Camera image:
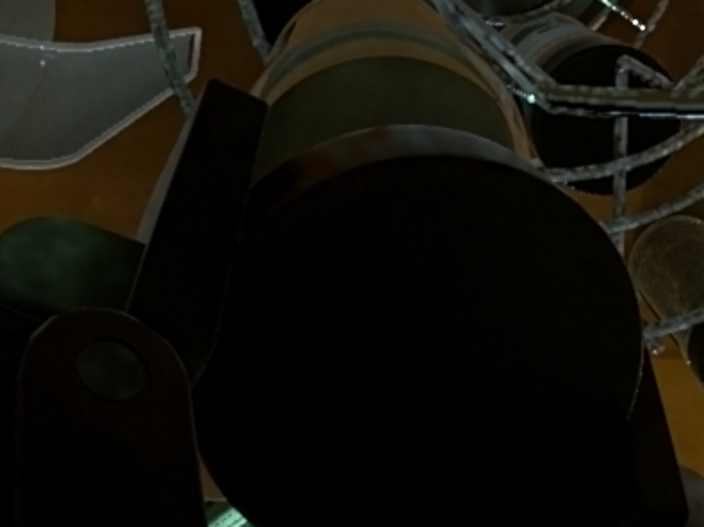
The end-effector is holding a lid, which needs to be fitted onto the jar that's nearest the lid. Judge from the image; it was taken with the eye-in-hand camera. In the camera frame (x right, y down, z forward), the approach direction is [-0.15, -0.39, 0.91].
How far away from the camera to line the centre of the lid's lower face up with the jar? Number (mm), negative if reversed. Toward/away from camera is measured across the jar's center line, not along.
-6
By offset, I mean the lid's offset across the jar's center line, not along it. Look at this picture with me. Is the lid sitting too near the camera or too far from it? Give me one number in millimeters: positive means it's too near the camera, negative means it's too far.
-6 mm
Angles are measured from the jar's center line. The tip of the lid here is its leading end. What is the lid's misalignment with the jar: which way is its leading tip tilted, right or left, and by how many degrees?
Left, 7 degrees
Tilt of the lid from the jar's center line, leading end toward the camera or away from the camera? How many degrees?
away, 1°
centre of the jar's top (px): [380, 180]
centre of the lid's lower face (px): [400, 333]
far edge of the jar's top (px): [396, 299]
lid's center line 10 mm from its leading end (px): [420, 377]
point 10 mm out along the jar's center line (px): [383, 203]
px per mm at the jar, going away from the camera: 6.7
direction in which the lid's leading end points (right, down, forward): [-0.27, -0.36, 0.89]
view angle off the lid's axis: 28°
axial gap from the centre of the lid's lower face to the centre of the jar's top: 37 mm
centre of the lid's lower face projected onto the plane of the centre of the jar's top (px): [385, 217]
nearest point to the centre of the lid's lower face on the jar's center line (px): [394, 286]
